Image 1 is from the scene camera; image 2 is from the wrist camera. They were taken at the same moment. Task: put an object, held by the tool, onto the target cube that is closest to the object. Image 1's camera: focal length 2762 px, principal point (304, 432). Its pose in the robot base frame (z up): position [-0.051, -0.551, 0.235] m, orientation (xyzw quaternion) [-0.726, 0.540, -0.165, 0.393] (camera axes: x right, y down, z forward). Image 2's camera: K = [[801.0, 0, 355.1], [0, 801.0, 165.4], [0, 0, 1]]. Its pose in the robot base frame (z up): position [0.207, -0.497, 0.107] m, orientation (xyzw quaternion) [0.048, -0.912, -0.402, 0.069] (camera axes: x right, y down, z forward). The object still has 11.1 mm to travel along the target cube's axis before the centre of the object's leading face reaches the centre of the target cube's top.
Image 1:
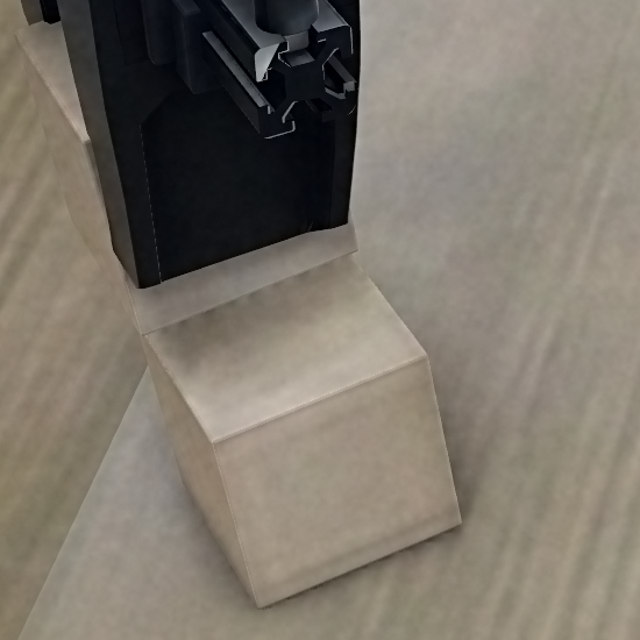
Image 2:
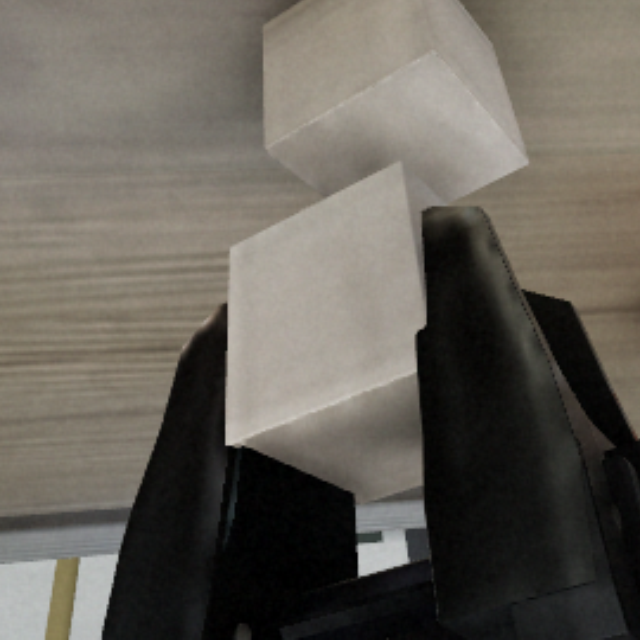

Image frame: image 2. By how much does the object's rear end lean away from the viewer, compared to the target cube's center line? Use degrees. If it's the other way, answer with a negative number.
1
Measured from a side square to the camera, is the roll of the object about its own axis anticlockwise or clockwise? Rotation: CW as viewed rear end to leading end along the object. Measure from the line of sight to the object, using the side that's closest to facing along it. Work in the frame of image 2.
anticlockwise
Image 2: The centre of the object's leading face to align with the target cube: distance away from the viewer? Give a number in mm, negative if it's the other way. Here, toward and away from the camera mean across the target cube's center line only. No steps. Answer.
-6.8
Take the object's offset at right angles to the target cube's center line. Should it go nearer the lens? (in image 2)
Yes
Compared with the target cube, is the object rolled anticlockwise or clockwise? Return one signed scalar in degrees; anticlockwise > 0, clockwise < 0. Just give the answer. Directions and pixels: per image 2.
-1
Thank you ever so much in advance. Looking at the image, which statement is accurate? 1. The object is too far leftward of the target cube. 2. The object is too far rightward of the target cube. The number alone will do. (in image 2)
1
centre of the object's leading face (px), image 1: (212, 236)
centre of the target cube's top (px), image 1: (277, 334)
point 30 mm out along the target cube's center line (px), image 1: (227, 135)
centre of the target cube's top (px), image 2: (401, 157)
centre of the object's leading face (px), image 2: (370, 252)
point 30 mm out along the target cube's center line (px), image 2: (432, 338)
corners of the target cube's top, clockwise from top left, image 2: (262, 150), (434, 50), (532, 164), (375, 241)
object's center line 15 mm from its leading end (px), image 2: (380, 345)
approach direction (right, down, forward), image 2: [-0.09, -0.74, 0.67]
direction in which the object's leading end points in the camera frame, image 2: [-0.08, -0.75, 0.66]
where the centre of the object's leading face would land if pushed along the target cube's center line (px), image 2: (362, 193)
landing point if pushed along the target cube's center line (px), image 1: (230, 306)
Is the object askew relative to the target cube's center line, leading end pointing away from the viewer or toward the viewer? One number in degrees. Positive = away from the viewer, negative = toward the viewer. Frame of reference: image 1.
0
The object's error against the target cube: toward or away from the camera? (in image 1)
Away
